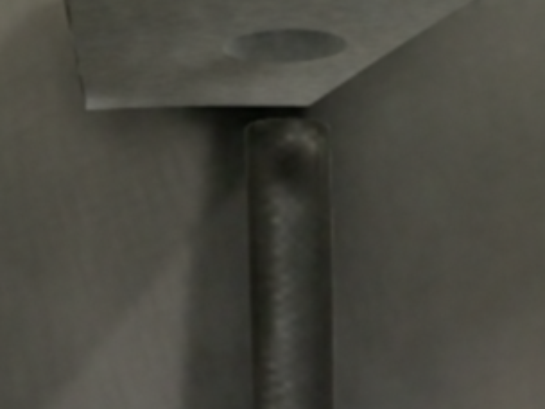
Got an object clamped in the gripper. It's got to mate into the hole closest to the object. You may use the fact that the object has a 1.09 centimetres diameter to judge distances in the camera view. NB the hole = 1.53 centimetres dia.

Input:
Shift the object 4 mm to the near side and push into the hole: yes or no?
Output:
Yes. It's already straight, so go ahead.
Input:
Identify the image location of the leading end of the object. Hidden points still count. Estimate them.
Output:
(287, 124)
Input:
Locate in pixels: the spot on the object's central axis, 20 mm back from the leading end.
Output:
(291, 279)
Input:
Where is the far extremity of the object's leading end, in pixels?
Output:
(287, 130)
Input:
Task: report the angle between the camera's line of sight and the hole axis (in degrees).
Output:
74
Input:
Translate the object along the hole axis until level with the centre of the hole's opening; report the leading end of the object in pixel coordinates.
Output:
(284, 56)
